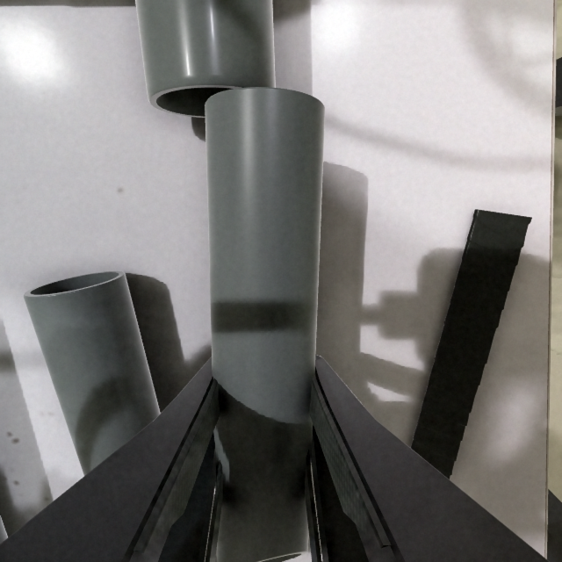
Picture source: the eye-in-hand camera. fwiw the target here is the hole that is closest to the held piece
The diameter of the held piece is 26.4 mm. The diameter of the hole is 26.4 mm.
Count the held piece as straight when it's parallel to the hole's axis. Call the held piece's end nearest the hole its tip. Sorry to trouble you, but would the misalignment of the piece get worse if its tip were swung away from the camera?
Yes

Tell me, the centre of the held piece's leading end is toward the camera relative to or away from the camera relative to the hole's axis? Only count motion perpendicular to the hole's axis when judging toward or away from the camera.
Toward

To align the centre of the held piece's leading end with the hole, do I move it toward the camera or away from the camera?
Away

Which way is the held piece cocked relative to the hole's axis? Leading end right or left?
Right

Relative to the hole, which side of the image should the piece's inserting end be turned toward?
Left

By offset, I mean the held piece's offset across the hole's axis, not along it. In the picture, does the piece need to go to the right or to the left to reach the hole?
It needs to go to the left.

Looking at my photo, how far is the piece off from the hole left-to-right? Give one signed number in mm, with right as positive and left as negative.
+12.2 mm
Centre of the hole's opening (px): (214, 103)
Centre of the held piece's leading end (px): (265, 108)
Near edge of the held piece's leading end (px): (270, 86)
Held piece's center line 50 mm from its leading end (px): (264, 322)
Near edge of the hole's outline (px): (208, 86)
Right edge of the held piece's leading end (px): (323, 111)
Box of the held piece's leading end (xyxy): [205, 86, 325, 123]
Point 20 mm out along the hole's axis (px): (220, 183)
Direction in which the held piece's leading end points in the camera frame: [0.02, -0.98, -0.20]
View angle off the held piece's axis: 74°
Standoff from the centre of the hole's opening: 4.7 mm
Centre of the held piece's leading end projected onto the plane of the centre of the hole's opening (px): (264, 84)
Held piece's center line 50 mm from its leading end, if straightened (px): (274, 318)
